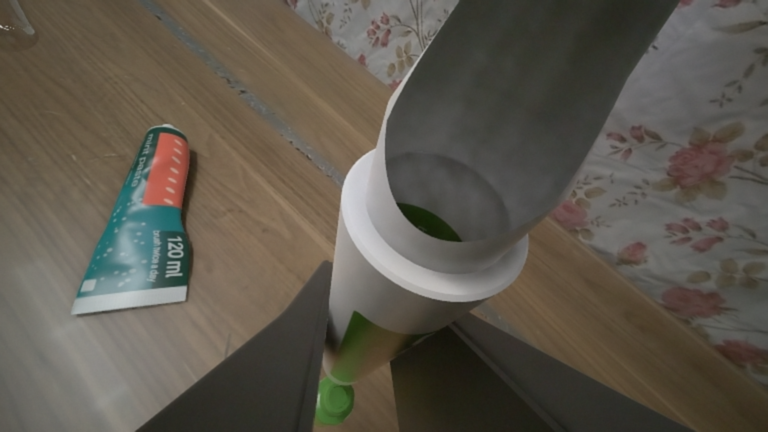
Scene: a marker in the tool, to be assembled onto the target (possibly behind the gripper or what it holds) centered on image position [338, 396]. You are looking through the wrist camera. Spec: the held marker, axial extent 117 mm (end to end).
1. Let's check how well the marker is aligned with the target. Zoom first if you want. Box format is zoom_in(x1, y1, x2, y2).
zoom_in(290, 272, 450, 432)
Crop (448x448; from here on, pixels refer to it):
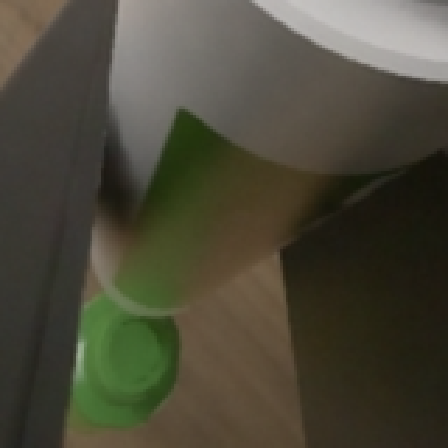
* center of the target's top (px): (135,349)
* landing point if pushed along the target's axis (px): (137,258)
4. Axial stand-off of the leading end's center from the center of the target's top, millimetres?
Unclear when looking along the axis: about 7 to 20 mm. A look from the side would settle it.
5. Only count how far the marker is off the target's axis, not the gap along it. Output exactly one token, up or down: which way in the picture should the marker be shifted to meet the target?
down
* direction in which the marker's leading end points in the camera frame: [-0.20, 0.57, 0.80]
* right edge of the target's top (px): (174,351)
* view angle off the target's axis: 13.1°
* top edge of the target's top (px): (139,303)
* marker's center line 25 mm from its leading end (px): (180,203)
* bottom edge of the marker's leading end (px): (152,318)
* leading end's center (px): (158,240)
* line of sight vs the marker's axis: 9.1°
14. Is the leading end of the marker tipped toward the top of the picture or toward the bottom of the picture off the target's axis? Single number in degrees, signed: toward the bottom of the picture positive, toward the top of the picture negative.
-3.0
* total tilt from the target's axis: 9.1°
